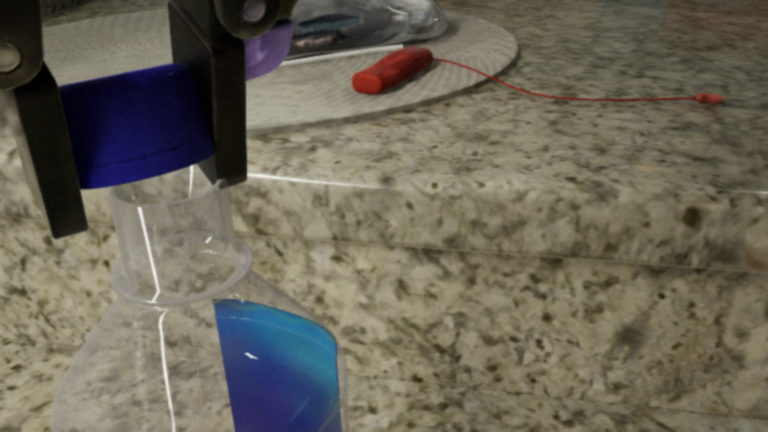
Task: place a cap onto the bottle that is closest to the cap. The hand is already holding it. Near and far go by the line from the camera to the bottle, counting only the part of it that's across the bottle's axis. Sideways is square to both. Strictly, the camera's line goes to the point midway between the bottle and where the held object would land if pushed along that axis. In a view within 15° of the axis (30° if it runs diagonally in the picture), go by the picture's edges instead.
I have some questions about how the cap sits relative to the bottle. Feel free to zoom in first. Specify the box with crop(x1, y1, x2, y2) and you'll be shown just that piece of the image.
crop(40, 30, 360, 350)
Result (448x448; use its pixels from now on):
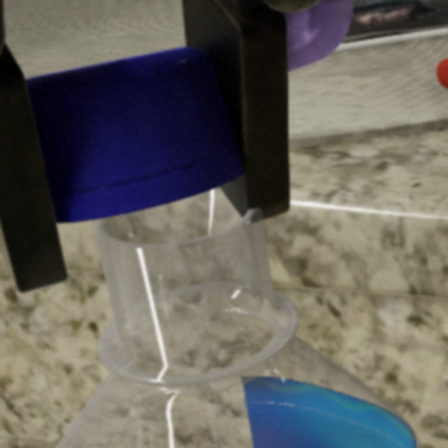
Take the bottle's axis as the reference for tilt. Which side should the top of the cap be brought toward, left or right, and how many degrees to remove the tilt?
Right, 5°
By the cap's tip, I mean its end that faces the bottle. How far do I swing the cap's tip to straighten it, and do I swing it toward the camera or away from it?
13°, away from the camera
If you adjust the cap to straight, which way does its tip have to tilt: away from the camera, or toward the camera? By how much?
Away from the camera, 13 degrees
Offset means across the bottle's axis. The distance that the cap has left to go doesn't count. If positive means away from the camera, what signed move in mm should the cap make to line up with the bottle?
+1.7 mm
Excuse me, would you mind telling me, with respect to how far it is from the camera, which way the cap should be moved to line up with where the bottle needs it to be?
Farther from the camera
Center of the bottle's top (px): [178, 213]
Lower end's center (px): [147, 194]
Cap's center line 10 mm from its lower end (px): [127, 129]
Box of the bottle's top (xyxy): [93, 183, 260, 249]
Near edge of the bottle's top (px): [186, 245]
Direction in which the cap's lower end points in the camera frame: [0.19, 0.94, 0.28]
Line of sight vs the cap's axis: 82 degrees
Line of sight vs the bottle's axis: 68 degrees
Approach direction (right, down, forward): [0.03, 0.90, 0.44]
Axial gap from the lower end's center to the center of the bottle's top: 4.7 mm
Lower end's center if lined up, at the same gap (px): [173, 186]
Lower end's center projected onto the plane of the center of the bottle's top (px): [152, 222]
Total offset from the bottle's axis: 4.4 mm
